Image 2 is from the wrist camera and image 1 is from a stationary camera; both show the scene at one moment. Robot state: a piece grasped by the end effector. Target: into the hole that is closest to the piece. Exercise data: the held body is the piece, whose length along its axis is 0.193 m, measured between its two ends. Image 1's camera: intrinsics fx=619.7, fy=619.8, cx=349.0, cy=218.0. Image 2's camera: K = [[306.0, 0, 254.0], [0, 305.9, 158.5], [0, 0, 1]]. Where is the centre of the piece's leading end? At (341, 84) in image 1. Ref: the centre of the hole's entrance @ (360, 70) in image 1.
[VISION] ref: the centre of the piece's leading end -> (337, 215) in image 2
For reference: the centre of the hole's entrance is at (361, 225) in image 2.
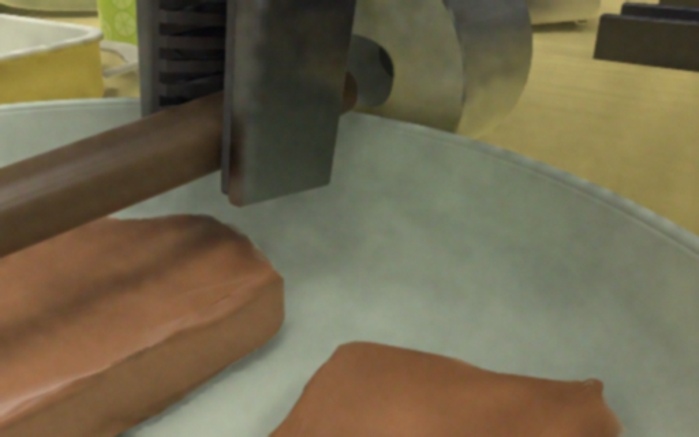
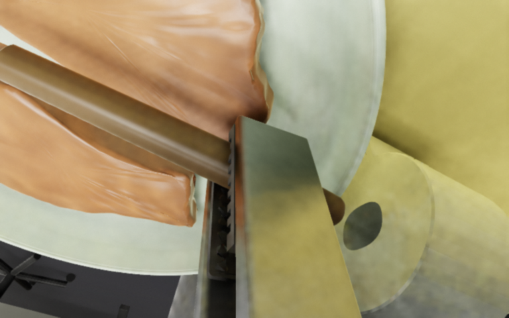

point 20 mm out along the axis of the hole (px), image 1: (300, 90)
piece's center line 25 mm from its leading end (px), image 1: (258, 114)
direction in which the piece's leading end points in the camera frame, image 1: [0.62, -0.38, 0.69]
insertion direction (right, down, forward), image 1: [0.62, -0.37, 0.70]
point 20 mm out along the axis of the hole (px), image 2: (309, 202)
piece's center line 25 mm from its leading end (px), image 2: (270, 185)
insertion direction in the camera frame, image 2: [0.88, 0.41, 0.23]
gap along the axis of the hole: 8.4 mm
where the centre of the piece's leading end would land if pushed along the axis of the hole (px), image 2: (357, 225)
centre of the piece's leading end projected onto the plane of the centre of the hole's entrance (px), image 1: (365, 76)
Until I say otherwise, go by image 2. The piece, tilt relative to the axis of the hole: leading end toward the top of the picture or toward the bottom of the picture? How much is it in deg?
0 degrees
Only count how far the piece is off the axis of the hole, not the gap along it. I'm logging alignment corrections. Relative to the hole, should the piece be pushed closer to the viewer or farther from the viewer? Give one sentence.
It should be pushed closer to the viewer.
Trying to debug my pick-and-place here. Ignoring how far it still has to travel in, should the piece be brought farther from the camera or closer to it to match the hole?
Closer
